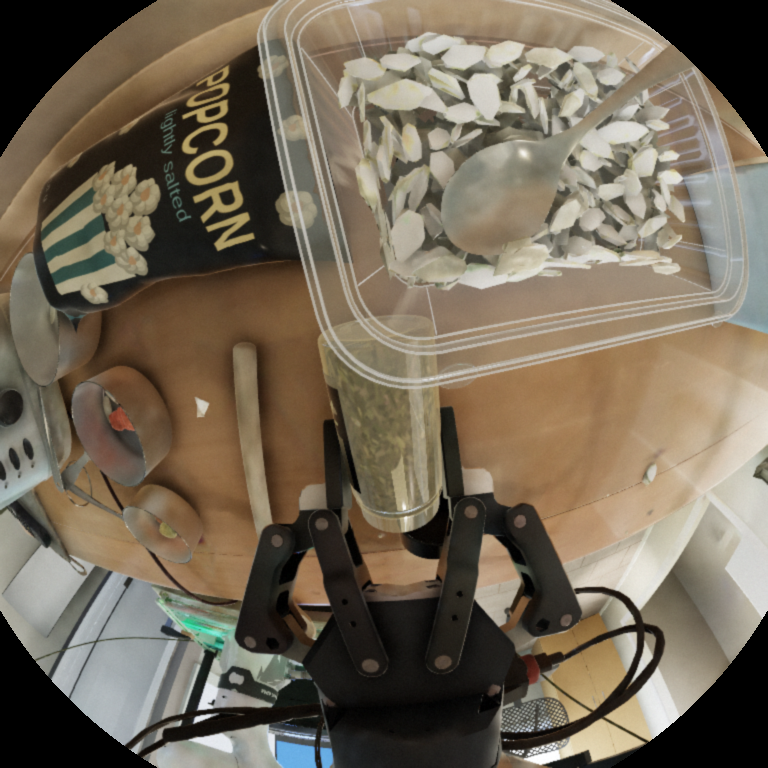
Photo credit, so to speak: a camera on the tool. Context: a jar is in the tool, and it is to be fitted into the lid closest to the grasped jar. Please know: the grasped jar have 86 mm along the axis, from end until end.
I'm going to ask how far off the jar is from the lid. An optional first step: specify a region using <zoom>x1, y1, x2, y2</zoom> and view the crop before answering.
<zoom>250, 380, 510, 640</zoom>
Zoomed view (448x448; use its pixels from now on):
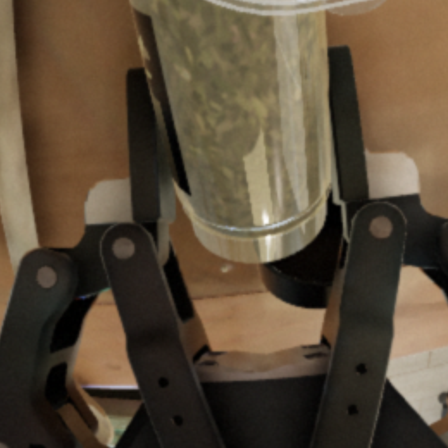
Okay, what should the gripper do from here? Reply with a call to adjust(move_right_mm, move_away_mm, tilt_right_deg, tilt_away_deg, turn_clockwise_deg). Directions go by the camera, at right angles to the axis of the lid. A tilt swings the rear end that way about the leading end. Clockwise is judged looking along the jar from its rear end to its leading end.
adjust(19.0, 6.1, 0, 4, 0)
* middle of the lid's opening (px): (325, 230)
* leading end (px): (258, 212)
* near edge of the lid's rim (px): (332, 281)
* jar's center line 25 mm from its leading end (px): (248, 143)
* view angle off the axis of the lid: 46 degrees
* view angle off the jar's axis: 45 degrees
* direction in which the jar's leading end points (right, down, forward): [0.13, 0.91, 0.39]
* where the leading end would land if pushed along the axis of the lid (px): (264, 250)
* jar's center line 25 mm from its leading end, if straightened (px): (249, 140)
